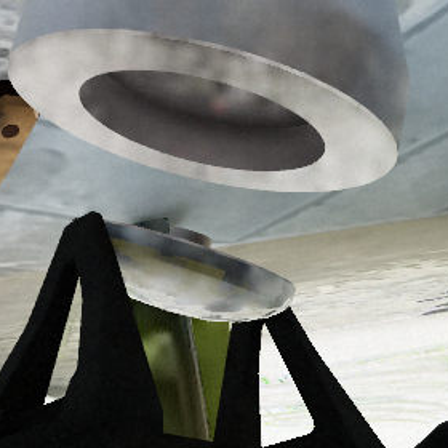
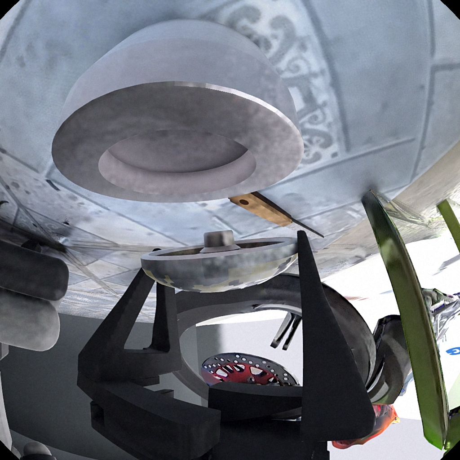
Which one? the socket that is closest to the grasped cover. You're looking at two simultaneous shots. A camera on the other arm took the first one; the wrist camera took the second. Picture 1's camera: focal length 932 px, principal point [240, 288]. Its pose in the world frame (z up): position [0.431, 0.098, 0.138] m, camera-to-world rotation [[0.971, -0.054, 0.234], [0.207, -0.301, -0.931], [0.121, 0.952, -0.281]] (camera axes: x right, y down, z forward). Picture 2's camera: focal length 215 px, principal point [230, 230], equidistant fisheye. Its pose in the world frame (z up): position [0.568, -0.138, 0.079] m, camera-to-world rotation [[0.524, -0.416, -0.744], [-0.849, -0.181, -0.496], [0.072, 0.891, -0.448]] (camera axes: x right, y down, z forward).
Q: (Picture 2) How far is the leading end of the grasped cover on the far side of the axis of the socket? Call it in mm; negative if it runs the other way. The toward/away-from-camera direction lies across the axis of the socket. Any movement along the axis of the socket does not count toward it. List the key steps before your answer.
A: Picture 2: leading end at [218, 231], socket at [177, 172]
Picture 1: leading end at [191, 233], socket at [202, 126]
Let g be the gap along the axis, d the offset away from picture 2's camera, and s the offset to the right in picture 2
s ≈ 19.3 mm
In picture 2 it looks 27.8 mm out along the axis: 0.92 g + 0.38 d - 0.04 s = 27.8
In picture 1 it looks 4.7 mm across the axis (right is positive): -0.94 d + 0.34 s = 4.7
Solving: g = 30.2 mm, d = 2.0 mm
Final answer: 2.0

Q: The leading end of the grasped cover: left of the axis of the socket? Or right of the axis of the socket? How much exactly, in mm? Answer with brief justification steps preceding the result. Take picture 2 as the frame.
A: Leading end at [218, 231], socket at [177, 172]
Gap along the axis ≈ 30.0 mm
Pushed straight in, it lands at [215, 173]
Its miss has a component of 38.1 px right
Scale that way ≈ 1.97 px/mm
Offset = 38.1 / 1.97 = 19.3 mm
Final answer: right, 19.3 mm

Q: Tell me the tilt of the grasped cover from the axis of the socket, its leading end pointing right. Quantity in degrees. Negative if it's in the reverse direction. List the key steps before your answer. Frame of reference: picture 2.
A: Leading end at [218, 231]
20 mm back along its center line: [222, 271]
If it were straight, that would be at [220, 272]
The difference has a component of 2.7 px right
At about 2.05 px/mm, that's 2.7 / 2.05 = 1.3 mm
Its rear end leans asin(1.3 / 20) = 4° that way, so its leading end points left
Final answer: -4

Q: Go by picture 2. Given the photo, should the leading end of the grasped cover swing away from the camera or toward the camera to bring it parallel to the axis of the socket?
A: away

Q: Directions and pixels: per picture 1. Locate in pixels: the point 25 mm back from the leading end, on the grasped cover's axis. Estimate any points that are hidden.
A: [169, 305]

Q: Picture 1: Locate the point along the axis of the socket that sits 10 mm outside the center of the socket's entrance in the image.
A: [195, 156]

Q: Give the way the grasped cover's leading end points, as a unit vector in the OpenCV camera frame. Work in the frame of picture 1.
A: [0.29, -0.95, 0.08]

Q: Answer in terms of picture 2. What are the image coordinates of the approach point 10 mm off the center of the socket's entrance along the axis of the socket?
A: [177, 191]

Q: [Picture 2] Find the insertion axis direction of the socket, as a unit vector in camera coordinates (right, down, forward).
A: [-0.06, -0.99, 0.12]

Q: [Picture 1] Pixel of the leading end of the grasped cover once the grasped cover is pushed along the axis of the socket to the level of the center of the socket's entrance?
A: [211, 147]

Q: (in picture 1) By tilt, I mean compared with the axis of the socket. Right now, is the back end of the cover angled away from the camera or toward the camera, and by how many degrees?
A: Away from the camera, 5 degrees

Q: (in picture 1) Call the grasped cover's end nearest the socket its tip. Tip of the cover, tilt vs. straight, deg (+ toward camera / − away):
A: 5°

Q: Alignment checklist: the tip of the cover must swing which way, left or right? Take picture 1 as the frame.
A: left

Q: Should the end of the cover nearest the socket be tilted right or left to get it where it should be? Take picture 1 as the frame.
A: left
